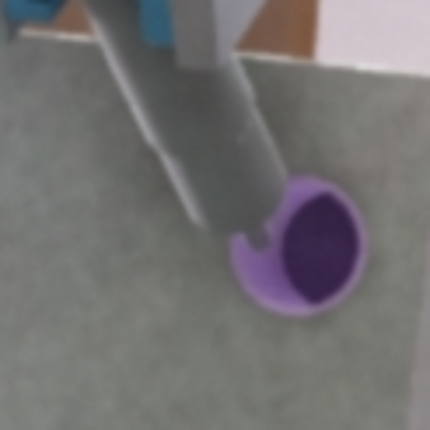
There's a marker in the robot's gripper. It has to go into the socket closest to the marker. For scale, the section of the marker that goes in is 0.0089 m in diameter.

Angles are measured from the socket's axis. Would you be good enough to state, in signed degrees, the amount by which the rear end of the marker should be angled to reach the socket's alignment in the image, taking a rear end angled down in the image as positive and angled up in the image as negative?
+29°
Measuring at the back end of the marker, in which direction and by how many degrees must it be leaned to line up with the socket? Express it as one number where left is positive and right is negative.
-3°
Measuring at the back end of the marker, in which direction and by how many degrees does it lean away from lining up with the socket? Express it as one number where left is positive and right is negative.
+3°
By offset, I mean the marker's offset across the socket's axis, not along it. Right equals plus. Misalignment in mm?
-3.0 mm
